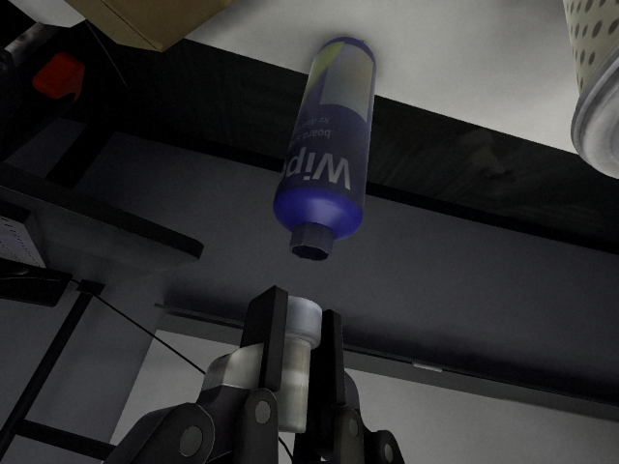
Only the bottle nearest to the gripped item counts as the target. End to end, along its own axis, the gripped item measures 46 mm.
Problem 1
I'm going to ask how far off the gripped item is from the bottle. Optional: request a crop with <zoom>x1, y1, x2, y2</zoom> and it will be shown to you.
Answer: <zoom>170, 160, 440, 430</zoom>
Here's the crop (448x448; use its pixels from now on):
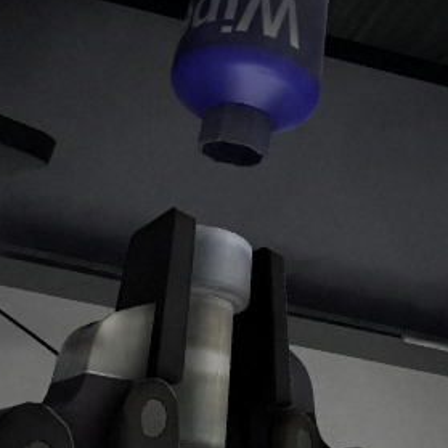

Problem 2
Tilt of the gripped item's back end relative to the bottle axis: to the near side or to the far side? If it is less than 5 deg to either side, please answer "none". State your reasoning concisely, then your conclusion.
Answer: If it were straight, the gripped item would be seen about 83° from end-on
It's seen about 67° from end-on
Its back end leans 83 - 67 = 16° to the near side, so its leading end points to the far side
Final answer: Near side

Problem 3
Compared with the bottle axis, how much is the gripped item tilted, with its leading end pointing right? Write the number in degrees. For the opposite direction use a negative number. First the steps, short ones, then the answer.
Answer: Leading end at [202, 247]
30 mm back along its center line: [188, 366]
If it were straight, that would be at [178, 366]
The difference has a component of 10.8 px right
At about 4.0 px/mm, that's 10.8 / 4.0 = 2.7 mm
Its back end leans asin(2.7 / 30) = 5° that way, so its leading end points left
Final answer: -5
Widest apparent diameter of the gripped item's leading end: 100 px
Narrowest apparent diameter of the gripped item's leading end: 41 px
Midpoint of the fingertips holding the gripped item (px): [207, 243]
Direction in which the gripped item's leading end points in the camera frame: [0.06, -0.75, 0.65]
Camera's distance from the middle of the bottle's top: 12.9 cm
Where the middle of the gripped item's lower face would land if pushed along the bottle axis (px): [221, 154]
